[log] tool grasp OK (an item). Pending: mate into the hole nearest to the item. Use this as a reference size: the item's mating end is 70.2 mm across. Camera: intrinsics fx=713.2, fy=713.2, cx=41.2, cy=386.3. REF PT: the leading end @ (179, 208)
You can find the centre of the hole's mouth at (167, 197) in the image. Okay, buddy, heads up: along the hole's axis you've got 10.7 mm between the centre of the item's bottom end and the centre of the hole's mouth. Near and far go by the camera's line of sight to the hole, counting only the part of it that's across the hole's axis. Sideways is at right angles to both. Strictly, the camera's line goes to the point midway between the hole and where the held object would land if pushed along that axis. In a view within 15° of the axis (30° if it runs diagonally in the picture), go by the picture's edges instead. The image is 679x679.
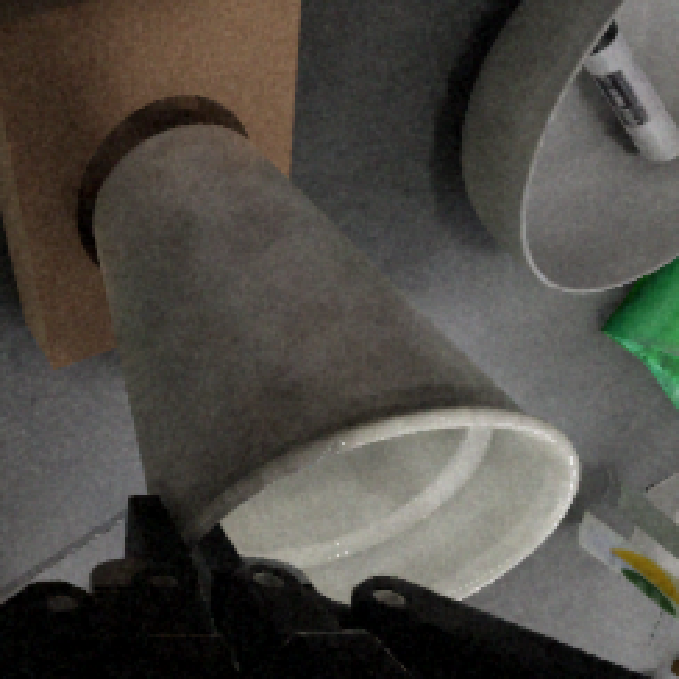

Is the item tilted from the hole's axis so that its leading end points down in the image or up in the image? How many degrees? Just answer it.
up, 13 degrees

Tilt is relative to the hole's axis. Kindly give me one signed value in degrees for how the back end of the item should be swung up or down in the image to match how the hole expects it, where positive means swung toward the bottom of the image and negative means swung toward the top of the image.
-13°

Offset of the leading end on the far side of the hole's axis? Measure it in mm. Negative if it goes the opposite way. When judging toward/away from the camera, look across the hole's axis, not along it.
0
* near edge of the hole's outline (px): (100, 143)
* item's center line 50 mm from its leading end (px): (223, 290)
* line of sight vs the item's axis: 36 degrees
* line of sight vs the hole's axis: 36 degrees
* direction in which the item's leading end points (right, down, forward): [-0.14, -0.70, 0.70]
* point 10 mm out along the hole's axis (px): (179, 207)
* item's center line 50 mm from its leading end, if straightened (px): (254, 269)
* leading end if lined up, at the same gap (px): (180, 208)
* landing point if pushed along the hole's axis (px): (166, 197)
